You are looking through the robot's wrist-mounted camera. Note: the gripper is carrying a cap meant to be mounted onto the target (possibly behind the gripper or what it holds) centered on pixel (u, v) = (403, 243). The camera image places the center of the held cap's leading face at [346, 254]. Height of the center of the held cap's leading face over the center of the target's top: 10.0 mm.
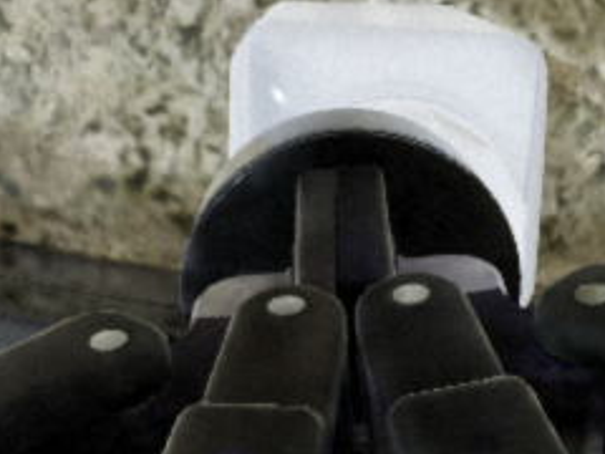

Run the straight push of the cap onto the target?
No. Shift the cap 11 mm to the right and 3 mm further from the camera. Then push it straight on.

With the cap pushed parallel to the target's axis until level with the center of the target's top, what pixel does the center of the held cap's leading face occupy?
[344, 237]

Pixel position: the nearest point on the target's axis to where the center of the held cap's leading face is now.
[408, 261]

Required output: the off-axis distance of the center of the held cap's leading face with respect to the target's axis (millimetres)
11
